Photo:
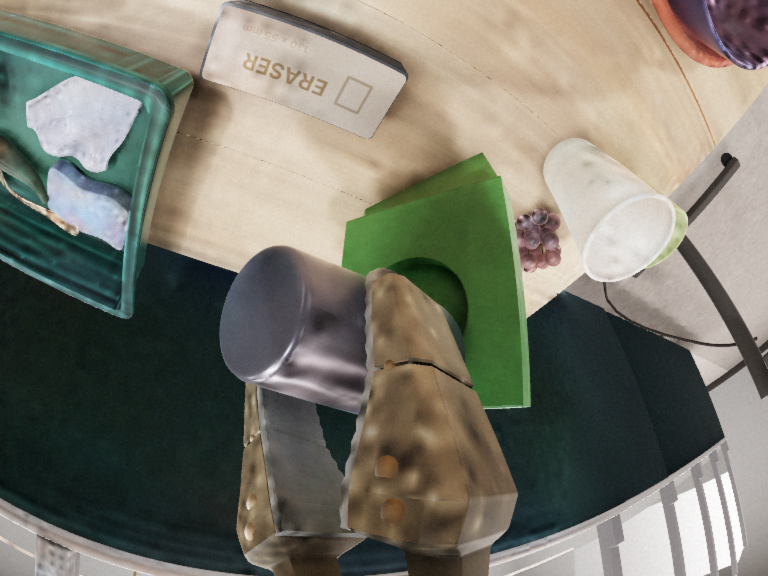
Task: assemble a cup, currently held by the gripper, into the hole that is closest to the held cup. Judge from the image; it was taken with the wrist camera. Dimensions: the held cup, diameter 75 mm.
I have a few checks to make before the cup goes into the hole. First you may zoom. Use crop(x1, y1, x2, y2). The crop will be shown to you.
crop(150, 200, 510, 560)
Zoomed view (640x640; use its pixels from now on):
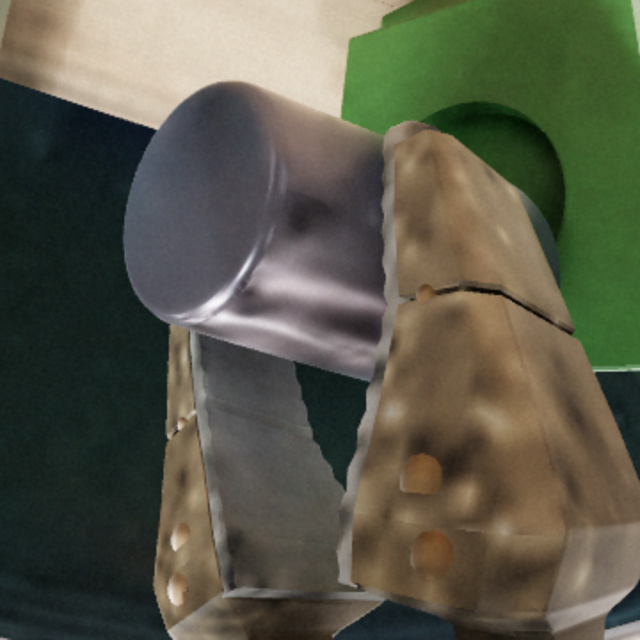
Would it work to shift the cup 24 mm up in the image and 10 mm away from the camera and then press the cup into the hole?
Yes. It's already straight, so go ahead.
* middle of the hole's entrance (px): x=456, y=206
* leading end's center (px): x=450, y=283
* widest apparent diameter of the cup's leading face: 230 px
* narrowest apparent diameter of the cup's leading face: 200 px
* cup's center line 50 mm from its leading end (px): x=354, y=253
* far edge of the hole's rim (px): x=375, y=175
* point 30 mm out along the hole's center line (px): x=407, y=179
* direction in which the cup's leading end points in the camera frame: [0.53, 0.32, 0.78]
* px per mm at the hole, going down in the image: 3.0
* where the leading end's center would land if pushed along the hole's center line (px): x=450, y=284
